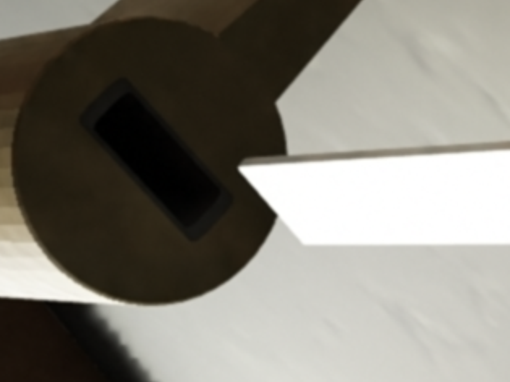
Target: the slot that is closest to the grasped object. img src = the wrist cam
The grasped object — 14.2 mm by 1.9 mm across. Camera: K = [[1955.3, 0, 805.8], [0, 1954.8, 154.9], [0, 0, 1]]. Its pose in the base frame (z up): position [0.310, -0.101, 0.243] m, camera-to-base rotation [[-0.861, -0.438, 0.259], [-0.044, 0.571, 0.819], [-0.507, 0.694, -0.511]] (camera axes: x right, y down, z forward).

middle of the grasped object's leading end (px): (276, 201)
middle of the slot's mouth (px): (158, 160)
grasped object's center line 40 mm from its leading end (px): (453, 195)
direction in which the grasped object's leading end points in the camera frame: [-0.70, 0.03, 0.71]
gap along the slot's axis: 21.0 mm
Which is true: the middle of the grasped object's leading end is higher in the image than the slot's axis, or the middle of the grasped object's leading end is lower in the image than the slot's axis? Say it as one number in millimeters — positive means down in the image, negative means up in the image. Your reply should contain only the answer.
6.0
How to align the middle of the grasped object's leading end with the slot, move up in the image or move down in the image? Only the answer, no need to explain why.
up
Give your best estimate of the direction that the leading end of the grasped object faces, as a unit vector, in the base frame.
[0.77, 0.63, 0.02]
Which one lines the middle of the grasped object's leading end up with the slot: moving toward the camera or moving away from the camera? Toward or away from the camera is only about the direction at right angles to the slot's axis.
toward
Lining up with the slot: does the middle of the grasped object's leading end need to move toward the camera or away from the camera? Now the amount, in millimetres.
toward, 5.9 mm
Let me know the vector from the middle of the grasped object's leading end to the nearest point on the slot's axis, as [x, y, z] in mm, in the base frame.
[5.4, -6.5, 0.3]
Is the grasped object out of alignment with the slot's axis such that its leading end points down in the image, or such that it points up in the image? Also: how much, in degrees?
down, 0.5°
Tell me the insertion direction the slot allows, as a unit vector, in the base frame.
[0.77, 0.64, 0.00]
